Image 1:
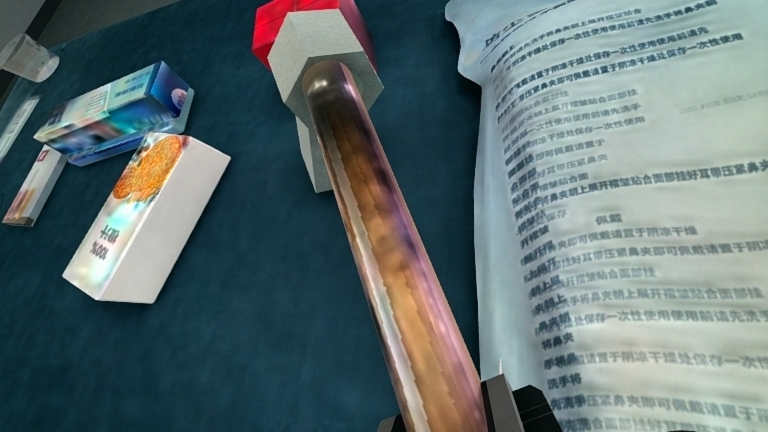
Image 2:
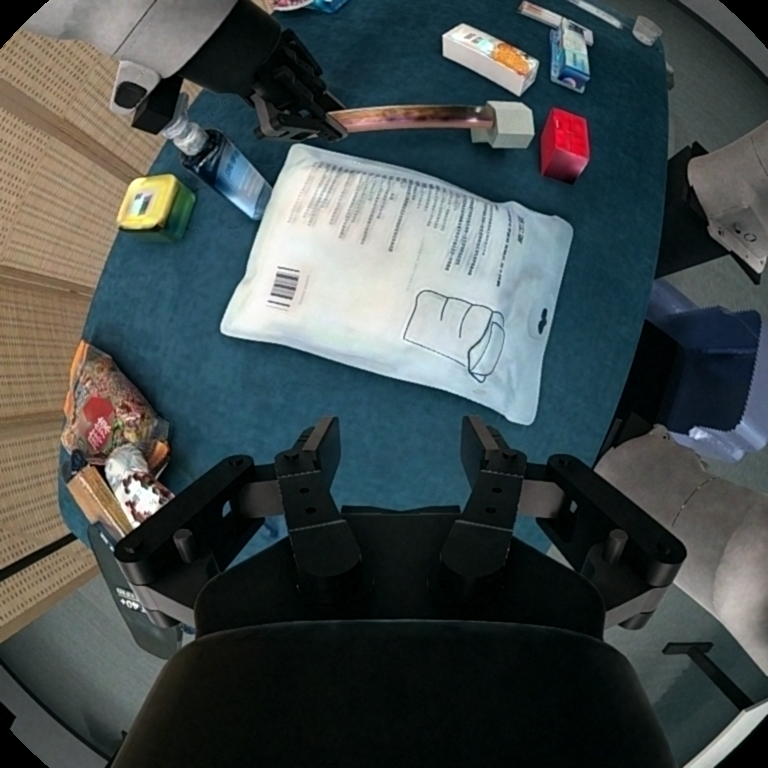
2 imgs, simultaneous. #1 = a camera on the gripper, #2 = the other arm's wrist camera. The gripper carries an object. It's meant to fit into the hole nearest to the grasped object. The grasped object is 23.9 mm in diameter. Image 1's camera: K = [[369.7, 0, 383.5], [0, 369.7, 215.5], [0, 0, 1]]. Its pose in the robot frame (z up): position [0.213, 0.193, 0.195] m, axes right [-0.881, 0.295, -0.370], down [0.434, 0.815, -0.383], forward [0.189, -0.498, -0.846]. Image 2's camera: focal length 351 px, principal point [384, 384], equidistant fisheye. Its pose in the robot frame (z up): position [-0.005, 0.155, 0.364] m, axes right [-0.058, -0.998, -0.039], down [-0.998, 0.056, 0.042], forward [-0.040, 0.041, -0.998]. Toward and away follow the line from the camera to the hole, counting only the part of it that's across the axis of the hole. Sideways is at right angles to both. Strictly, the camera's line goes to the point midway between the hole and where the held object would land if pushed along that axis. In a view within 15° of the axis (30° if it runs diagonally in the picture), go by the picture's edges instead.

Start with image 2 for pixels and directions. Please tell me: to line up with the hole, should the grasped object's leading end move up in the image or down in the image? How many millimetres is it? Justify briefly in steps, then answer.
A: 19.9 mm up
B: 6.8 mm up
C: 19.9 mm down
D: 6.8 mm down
Leading end at [490, 117], hole at [489, 124]
Gap along the axis ≈ 2.1 mm
Pushed straight in, it lands at [492, 117]
Its miss has a component of 6.2 px up in the image
Scale that way ≈ 0.91 px/mm
Offset = 6.2 / 0.91 = 6.8 mm
=> D
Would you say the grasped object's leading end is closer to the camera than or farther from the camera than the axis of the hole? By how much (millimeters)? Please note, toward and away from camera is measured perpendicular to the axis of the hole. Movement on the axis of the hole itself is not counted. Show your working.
Image 2: leading end at [490, 117], hole at [489, 124]
Image 1: leading end at [326, 81], hole at [336, 95]
Let g be the gap along the axis, d the offset away from image 2's camera, and s the offset downward in image 2
s ≈ -6.9 mm
In image 2 it looks -1.0 mm out along the axis: 0.95 g + 0.33 d = -1.0
In image 1 it looks -1.1 mm across the axis (right is positive): -0.52 d + 0.85 s = -1.1
Solving: g = 2.1 mm, d = -9.2 mm
=> Closer, 9.2 mm
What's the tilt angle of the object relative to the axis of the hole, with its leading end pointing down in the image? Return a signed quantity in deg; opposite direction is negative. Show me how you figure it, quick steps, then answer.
Leading end at [490, 117]
50 mm back along its center line: [441, 116]
If it were straight, that would be at [441, 118]
The difference has a component of 2.7 px up in the image
At about 0.94 px/mm, that's 2.7 / 0.94 = 2.9 mm
Its back end leans asin(2.9 / 50) = 3° that way, so its leading end points down in the image
=> 3
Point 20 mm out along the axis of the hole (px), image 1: [348, 121]
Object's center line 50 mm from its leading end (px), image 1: [354, 158]
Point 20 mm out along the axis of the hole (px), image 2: [471, 124]
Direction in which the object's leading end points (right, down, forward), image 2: [1.00, -0.07, -0.03]
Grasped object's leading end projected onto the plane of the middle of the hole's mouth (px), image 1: [325, 78]
